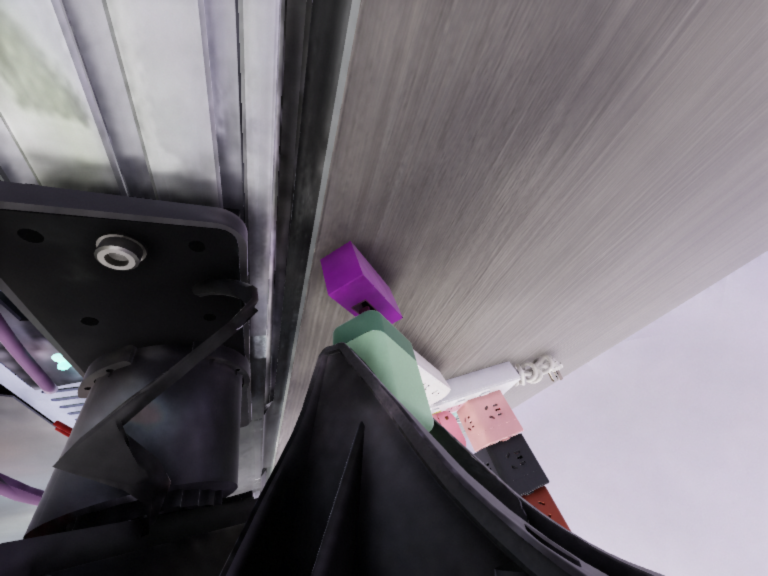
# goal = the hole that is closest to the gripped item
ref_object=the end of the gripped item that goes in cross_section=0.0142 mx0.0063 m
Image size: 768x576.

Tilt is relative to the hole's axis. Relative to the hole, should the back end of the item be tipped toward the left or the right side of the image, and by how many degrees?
Toward the right side, 8 degrees
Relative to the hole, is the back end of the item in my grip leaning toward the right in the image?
No
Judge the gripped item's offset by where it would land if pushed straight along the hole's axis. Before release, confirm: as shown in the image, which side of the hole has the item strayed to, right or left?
Right
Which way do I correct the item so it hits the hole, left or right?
left
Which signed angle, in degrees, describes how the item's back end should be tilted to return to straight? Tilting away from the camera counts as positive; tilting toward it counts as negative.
+8°
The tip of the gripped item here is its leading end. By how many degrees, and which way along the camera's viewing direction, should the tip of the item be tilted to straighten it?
8° toward the camera
